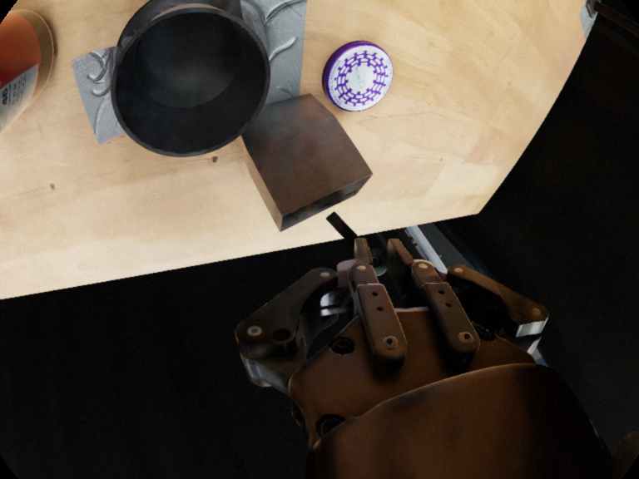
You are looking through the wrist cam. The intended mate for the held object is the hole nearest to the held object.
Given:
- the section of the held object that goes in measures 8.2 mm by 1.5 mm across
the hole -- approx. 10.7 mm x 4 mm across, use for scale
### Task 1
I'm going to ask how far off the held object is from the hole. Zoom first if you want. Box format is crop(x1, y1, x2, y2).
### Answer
crop(290, 170, 390, 270)
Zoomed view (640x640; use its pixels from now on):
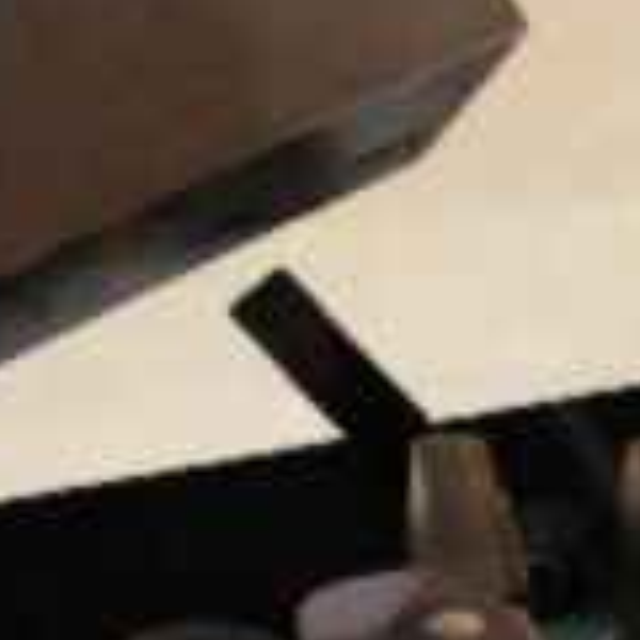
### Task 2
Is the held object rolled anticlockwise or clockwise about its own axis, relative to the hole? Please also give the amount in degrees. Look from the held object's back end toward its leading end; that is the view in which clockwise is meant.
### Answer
Can't tell exactly from this view: somewhere between 7 deg clockwise and 26 deg anticlockwise. I'd look again from closer, or from another side.
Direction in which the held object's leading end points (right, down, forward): [-0.68, -0.72, 0.11]
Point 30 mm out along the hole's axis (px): (354, 473)
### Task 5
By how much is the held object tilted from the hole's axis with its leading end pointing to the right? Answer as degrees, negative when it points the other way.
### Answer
-14
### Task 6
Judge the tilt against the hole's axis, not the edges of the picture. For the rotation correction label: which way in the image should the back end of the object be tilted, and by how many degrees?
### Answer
Left, 14°
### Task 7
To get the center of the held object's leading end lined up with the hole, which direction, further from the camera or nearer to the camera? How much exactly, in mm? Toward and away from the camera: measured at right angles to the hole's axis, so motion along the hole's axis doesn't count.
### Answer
Unclear from this view: probably between 7 mm nearer and 6 mm further. I'd look again from closer, or from another side.
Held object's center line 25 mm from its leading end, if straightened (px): (368, 489)
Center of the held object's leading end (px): (251, 286)
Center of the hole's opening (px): (216, 232)
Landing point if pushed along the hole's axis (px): (218, 228)
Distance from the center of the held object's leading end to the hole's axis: 1 mm
